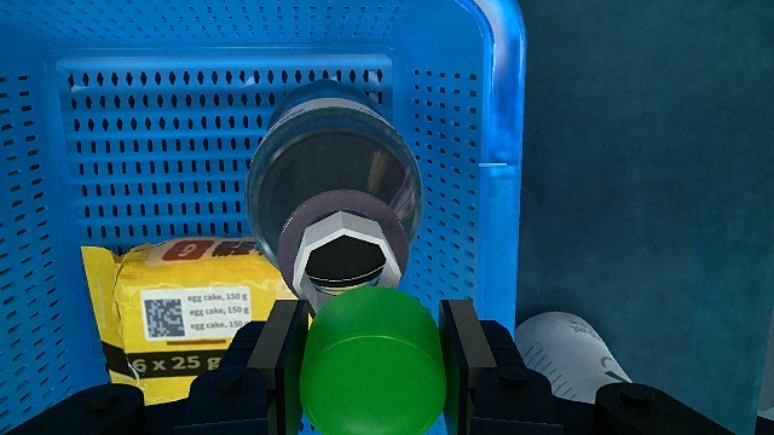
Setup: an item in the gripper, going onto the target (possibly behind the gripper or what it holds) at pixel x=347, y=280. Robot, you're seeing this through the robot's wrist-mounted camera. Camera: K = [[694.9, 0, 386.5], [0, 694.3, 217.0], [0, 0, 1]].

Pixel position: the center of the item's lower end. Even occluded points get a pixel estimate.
(373, 345)
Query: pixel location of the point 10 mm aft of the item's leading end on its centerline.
(373, 370)
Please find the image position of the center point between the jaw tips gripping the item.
(373, 351)
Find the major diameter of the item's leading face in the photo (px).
133
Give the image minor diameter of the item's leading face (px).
115
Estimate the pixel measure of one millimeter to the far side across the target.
4.0
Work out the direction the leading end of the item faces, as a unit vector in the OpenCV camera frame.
[-0.01, -0.36, 0.93]
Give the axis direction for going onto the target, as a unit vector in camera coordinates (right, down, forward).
[-0.10, -0.26, 0.96]
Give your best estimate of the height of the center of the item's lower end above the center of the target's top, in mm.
7
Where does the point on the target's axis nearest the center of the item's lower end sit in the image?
(349, 291)
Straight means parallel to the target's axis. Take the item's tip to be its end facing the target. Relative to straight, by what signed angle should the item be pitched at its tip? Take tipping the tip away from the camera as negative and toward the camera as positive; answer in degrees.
-5°
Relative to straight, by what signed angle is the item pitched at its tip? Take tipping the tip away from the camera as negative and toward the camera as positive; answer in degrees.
+5°
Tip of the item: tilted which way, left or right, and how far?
6° to the right
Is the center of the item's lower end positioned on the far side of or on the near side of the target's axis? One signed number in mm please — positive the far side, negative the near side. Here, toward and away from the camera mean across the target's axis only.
14
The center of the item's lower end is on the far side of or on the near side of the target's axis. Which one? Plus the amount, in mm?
14 mm to the far side
